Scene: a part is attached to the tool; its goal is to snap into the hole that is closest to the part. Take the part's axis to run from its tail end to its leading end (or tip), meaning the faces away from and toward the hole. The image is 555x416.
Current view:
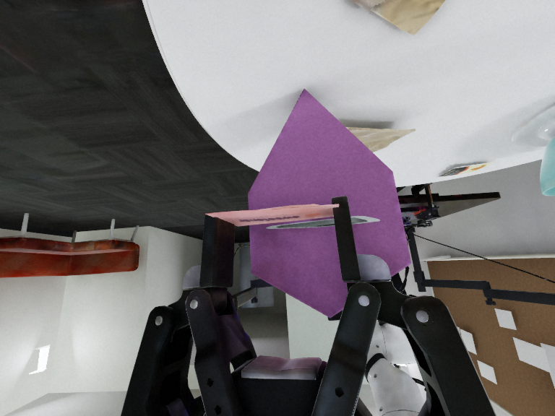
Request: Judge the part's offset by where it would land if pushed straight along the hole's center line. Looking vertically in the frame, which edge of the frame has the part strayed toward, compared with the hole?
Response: The bottom edge
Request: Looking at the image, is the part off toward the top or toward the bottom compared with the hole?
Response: It's off toward the bottom of the image.
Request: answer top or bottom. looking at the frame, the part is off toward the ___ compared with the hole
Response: bottom
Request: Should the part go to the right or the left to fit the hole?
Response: It should go to the right.
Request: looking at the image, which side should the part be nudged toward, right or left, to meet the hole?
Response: right
